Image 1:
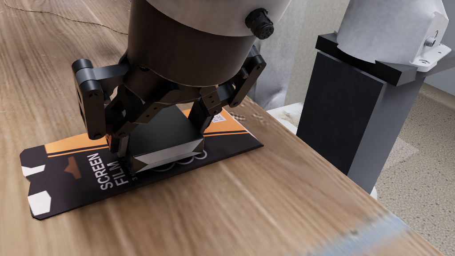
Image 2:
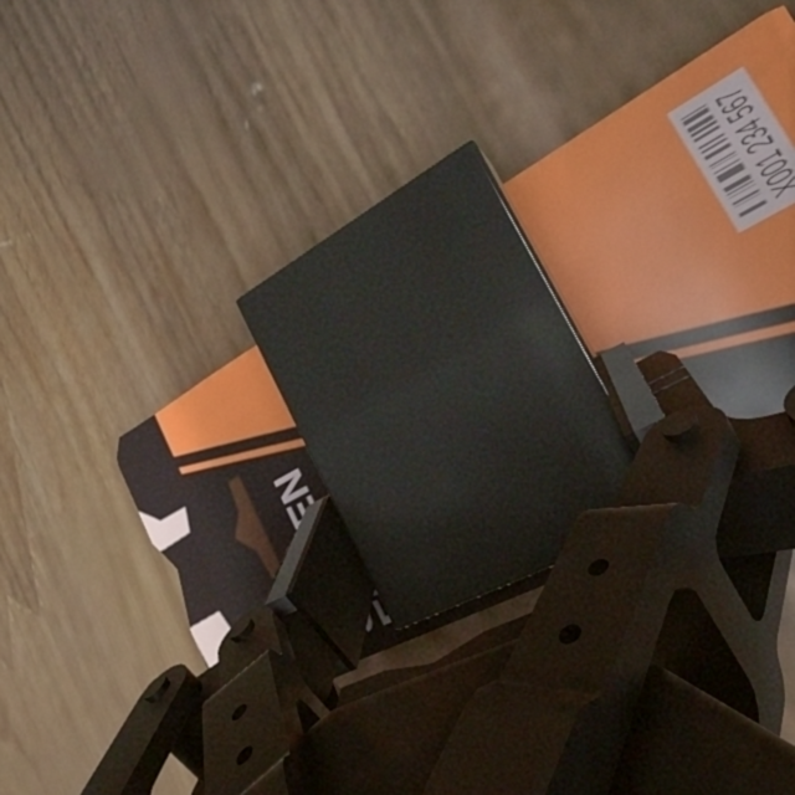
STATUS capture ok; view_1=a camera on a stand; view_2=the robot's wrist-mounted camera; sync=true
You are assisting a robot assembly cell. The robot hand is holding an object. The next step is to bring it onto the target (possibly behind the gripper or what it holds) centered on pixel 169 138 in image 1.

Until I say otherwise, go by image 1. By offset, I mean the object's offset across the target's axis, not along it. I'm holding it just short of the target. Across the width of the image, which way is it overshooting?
To the left.

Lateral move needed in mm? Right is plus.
17 mm

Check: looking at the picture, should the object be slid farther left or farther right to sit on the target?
Farther right
